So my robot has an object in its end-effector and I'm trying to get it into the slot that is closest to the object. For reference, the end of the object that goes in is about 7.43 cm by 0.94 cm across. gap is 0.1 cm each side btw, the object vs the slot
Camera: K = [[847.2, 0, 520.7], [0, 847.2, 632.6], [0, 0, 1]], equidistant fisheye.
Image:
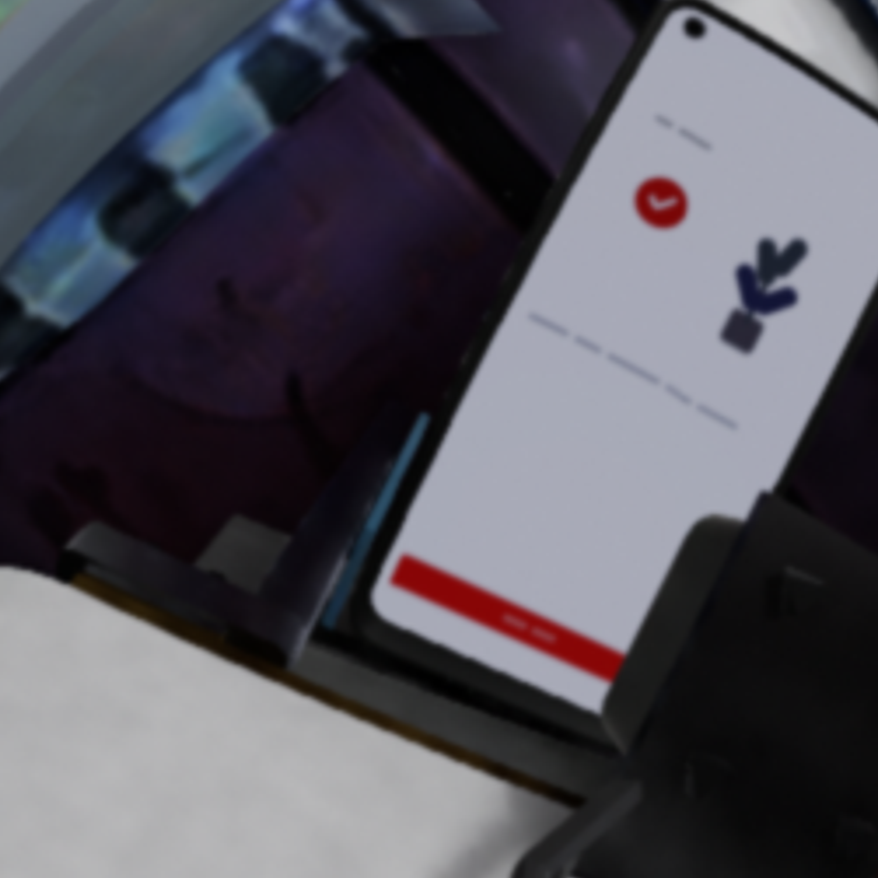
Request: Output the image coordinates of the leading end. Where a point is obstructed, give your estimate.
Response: (490, 695)
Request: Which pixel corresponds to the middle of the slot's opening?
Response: (408, 667)
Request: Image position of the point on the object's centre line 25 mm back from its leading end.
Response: (540, 597)
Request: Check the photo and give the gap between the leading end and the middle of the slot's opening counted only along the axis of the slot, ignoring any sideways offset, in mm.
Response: 6 mm
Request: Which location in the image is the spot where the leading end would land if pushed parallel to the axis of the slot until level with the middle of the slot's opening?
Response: (479, 717)
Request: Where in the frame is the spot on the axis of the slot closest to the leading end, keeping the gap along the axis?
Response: (418, 647)
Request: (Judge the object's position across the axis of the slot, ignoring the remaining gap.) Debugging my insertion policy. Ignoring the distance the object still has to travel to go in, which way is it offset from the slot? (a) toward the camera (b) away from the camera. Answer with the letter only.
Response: a
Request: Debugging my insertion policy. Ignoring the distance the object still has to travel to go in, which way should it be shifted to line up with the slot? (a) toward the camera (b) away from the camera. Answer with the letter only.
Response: b
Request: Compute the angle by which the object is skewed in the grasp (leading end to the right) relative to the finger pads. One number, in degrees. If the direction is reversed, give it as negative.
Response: 0
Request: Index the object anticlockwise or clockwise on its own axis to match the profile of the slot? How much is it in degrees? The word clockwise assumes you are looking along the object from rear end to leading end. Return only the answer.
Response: Anticlockwise, 4°
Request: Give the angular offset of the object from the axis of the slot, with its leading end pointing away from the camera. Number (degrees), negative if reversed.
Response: -2
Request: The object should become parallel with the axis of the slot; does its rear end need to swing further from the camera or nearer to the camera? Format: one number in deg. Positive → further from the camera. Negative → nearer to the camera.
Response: -2
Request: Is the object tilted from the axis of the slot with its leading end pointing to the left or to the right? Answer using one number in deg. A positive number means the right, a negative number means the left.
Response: -1
